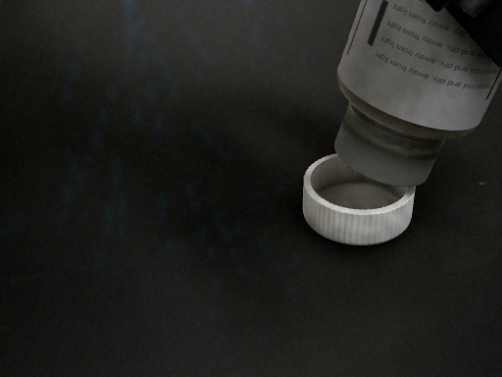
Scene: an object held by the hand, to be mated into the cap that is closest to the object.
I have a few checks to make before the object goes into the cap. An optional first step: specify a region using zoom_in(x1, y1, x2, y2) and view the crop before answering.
zoom_in(212, 0, 502, 290)
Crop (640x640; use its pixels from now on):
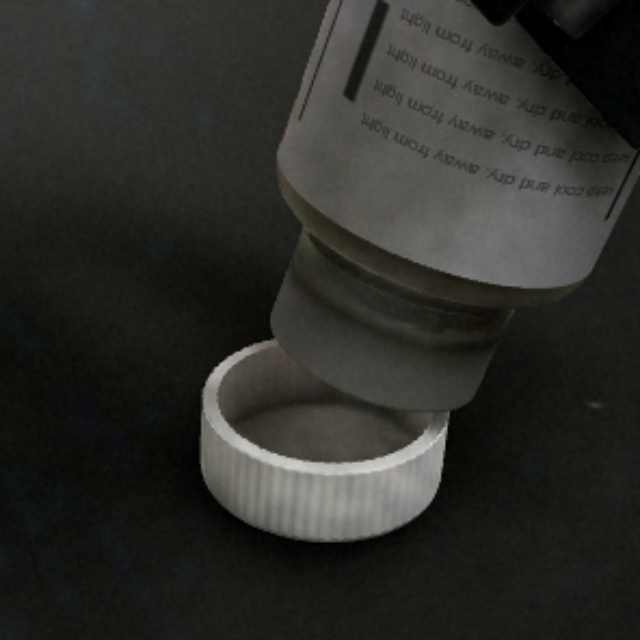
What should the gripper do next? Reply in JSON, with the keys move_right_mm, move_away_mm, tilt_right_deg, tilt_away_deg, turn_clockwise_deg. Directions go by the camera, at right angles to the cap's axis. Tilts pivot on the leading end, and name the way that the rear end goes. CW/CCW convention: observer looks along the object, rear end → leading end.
{"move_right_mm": -7.1, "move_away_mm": -4.0, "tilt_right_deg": -15, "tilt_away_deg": -5, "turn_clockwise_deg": 0}
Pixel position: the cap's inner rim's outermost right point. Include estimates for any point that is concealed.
[435, 408]
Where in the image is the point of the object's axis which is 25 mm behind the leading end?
[430, 212]
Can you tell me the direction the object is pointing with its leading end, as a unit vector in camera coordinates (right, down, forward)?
[-0.25, 0.81, 0.53]
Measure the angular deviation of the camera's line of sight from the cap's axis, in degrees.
55.8 degrees
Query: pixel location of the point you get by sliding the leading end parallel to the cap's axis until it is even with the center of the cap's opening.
[369, 389]
